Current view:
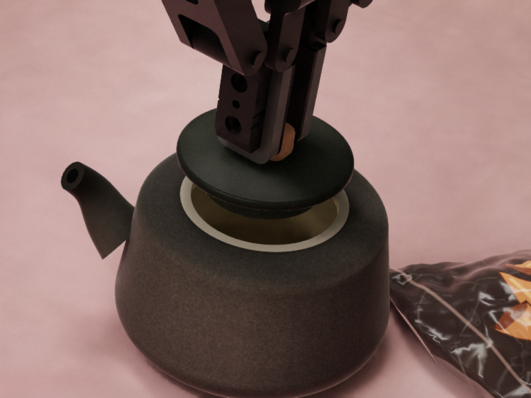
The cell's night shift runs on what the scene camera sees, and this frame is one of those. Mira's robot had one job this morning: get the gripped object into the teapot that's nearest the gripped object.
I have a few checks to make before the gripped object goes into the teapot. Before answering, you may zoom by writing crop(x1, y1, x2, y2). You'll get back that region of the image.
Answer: crop(130, 30, 420, 320)
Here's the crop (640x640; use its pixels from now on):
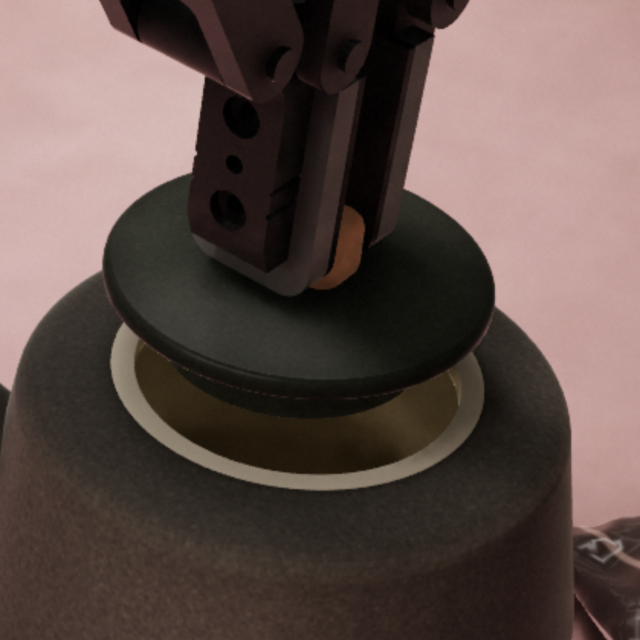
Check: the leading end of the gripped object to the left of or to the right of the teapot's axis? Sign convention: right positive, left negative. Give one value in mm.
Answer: -1.6
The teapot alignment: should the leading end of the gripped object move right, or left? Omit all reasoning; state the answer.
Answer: Right
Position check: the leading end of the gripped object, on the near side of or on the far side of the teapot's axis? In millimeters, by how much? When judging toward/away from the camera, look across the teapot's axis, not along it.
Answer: 3.7 mm to the far side
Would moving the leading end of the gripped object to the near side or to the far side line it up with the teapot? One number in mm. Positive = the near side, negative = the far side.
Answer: 3.7
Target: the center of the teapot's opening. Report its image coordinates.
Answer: (298, 371)
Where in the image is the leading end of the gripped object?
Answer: (291, 337)
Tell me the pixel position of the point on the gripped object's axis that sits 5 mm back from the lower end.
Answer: (295, 311)
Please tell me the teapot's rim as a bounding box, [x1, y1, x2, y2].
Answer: [135, 276, 460, 473]
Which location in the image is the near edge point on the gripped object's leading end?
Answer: (281, 418)
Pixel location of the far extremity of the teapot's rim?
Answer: (309, 278)
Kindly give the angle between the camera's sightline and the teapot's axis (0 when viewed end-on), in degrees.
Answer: 54
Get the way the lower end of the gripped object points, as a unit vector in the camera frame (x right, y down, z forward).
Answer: [-0.10, 0.80, 0.59]
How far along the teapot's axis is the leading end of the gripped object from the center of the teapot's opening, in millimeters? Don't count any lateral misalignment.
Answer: 3.6 mm
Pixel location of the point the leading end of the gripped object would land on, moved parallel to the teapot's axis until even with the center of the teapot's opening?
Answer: (289, 356)
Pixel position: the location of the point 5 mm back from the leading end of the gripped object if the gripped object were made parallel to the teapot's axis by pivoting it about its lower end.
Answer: (295, 311)
